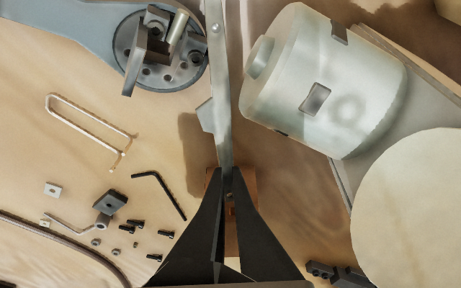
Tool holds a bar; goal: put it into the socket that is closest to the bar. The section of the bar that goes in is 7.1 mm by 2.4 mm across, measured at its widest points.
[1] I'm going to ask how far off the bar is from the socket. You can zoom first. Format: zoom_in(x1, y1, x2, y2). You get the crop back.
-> zoom_in(180, 140, 280, 240)
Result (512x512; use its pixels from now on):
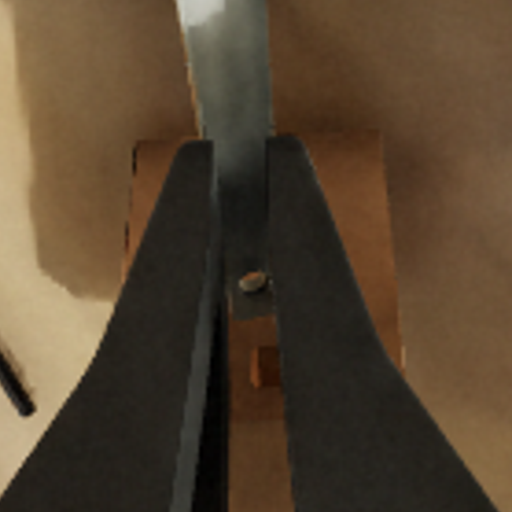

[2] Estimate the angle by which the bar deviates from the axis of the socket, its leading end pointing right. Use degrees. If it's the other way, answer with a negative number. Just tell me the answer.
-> 1

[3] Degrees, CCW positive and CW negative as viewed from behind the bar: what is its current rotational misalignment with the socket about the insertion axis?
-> 15°

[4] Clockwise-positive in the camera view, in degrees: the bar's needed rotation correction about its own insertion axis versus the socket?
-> 15°

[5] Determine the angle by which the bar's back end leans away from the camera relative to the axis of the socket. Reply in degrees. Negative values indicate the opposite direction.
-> 0

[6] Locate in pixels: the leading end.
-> (257, 311)

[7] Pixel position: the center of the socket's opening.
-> (300, 365)

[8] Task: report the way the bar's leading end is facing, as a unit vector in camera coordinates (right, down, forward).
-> [0.07, 0.82, 0.57]

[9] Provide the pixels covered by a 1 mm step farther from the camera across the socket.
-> 7.0

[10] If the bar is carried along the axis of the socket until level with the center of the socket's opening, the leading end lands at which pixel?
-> (261, 357)
